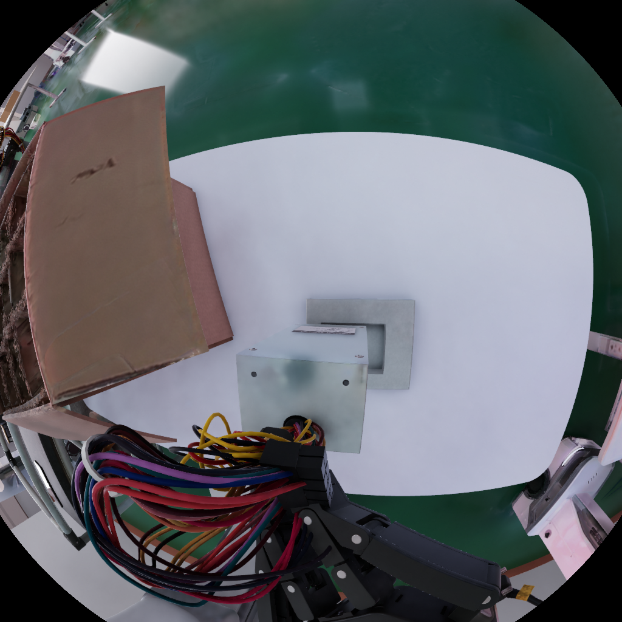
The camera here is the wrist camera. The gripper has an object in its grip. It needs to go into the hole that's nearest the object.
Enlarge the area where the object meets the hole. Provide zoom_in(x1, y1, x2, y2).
zoom_in(150, 240, 500, 590)
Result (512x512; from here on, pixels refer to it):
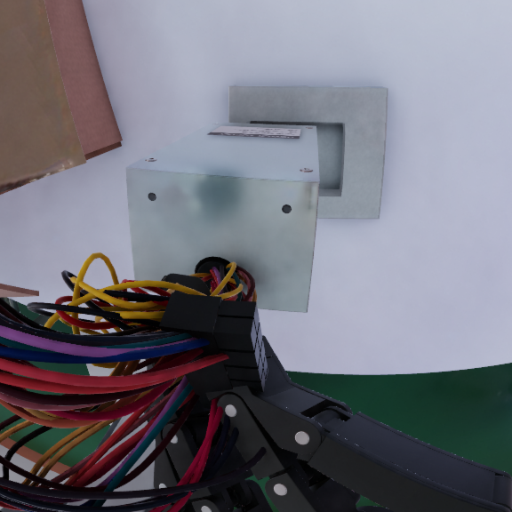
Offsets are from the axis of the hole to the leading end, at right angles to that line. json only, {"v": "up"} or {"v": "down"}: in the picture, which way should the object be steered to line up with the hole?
{"v": "down"}
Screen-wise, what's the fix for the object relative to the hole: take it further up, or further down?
Take it further down on the screen.
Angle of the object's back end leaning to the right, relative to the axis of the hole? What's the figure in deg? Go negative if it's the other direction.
0
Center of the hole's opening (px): (294, 159)
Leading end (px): (263, 162)
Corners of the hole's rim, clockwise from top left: (245, 120), (345, 122), (341, 196), (245, 193)
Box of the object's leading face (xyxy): [213, 121, 316, 202]
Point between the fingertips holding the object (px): (164, 290)
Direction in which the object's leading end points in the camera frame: [0.20, -0.09, 0.98]
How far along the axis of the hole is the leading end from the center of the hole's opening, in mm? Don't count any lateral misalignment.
Unclear when looking along the axis: probably 0 to 34 mm. A look from the side would help.
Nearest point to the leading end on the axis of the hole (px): (293, 167)
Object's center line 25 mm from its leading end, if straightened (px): (258, 170)
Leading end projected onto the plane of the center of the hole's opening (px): (267, 155)
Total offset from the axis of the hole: 25 mm
